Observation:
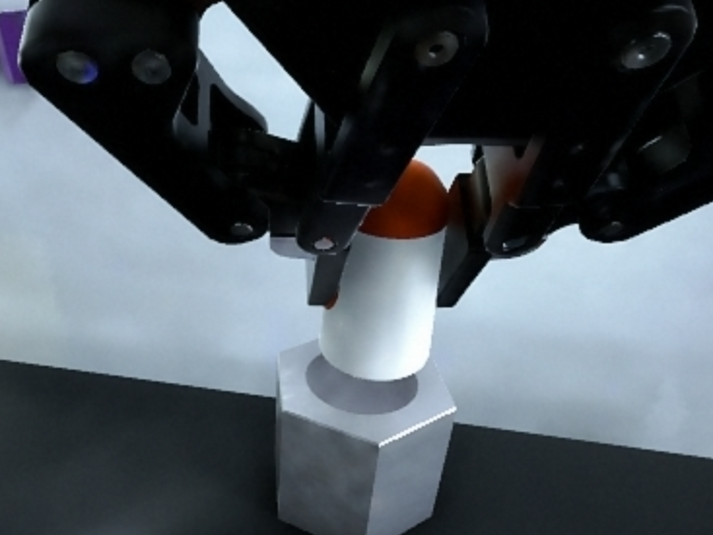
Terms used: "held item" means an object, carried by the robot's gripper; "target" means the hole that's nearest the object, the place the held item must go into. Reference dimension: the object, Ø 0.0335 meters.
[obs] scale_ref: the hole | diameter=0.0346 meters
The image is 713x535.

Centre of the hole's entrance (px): (361, 377)
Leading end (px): (372, 346)
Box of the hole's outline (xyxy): [305, 346, 418, 414]
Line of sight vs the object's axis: 53°
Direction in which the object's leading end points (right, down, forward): [-0.01, 0.81, 0.59]
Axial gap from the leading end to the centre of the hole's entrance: 0.0083 m
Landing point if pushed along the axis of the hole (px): (370, 368)
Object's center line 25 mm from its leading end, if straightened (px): (382, 273)
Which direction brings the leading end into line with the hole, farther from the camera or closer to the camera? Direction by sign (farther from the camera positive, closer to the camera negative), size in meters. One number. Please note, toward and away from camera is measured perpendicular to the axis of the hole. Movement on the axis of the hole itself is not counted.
-0.0059
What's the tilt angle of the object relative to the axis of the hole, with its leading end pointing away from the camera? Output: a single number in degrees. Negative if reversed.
4
